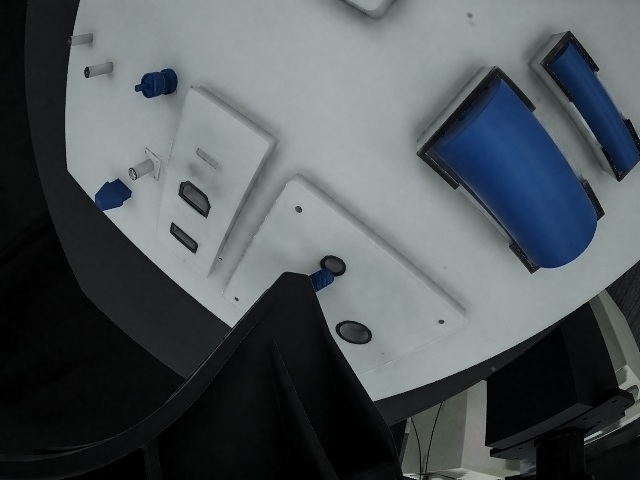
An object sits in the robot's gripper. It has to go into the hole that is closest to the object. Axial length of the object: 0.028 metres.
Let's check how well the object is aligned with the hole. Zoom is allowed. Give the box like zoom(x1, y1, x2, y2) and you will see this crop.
zoom(290, 220, 390, 320)
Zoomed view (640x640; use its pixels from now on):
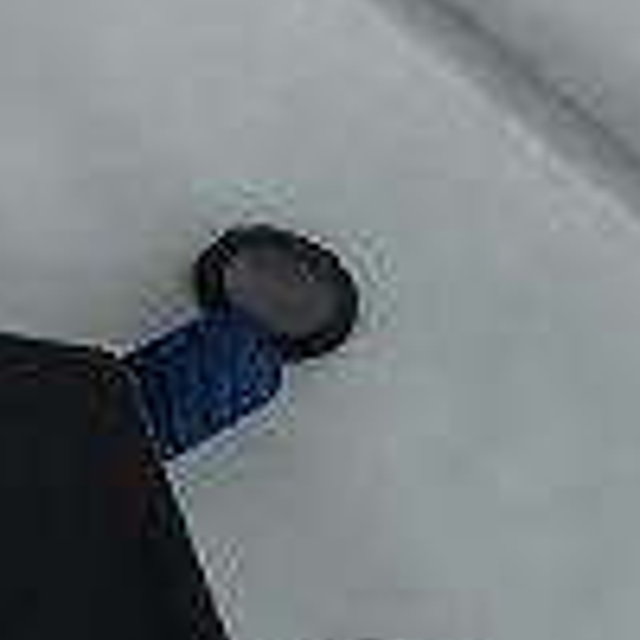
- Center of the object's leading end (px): x=237, y=359
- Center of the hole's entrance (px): x=275, y=295
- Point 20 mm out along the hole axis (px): x=183, y=476
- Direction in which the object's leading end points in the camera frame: [0.62, -0.20, 0.76]
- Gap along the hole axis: 0.3 cm
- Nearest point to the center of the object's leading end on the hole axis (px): x=261, y=323
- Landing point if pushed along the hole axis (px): x=251, y=331

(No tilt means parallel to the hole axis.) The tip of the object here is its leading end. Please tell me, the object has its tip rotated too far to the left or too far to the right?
Too far to the right.

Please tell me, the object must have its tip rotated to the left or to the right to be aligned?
To the left.

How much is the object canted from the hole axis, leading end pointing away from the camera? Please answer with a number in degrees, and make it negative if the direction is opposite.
+9

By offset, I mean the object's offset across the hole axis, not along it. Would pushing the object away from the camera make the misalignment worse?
Yes

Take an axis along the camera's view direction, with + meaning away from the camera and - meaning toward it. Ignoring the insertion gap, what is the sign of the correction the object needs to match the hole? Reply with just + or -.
-
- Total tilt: 25°
